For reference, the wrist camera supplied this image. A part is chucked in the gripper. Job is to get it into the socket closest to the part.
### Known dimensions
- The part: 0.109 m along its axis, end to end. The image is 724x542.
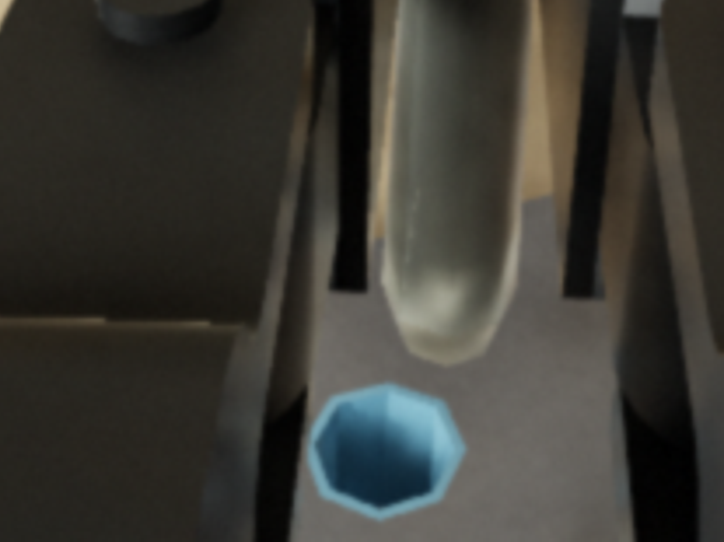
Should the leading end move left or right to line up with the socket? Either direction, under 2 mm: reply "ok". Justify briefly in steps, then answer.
Leading end at (447, 326), socket at (384, 446)
Gap along the axis ≈ 8.6 mm
Pushed straight in, it lands at (441, 403)
Its miss has a component of 54.8 px right
Scale that way ≈ 12.36 px/mm
Offset = 54.8 / 12.36 = 4.4 mm
Final answer: Left
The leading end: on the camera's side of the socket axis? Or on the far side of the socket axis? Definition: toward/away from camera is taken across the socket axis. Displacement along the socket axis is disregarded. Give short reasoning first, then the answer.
Leading end at (447, 326), socket at (384, 446)
Gap along the axis ≈ 8.6 mm
Pushed straight in, it lands at (441, 403)
Its miss has a component of 45.4 px away from the camera
Scale that way ≈ 10.38 px/mm
Offset = 45.4 / 10.38 = 4.4 mm
Final answer: Far side
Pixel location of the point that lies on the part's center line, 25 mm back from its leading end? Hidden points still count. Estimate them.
(462, 72)
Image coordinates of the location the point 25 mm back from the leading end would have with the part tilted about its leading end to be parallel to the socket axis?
(464, 73)
